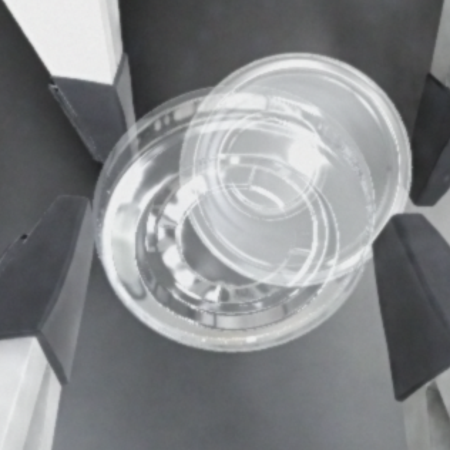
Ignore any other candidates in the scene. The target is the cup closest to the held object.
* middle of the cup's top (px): (297, 172)
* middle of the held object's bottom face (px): (233, 224)
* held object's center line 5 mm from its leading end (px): (235, 239)
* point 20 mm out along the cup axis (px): (320, 180)
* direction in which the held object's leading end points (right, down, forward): [-0.02, -0.48, 0.88]

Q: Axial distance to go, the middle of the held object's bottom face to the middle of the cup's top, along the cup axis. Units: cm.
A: Unclear from nearly end-on: roughly 0.90 to 2.30 cm. A look from the side would settle it.
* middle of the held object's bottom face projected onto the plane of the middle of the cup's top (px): (227, 214)

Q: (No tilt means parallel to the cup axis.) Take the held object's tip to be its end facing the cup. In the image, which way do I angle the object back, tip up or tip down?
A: Tip down

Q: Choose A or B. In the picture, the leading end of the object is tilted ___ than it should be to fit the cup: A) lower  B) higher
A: B

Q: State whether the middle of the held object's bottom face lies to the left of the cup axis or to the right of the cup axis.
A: left

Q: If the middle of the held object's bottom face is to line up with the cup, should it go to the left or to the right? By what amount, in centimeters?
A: right, 1.30 cm

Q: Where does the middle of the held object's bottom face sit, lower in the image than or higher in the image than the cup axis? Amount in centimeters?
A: lower, 0.79 cm
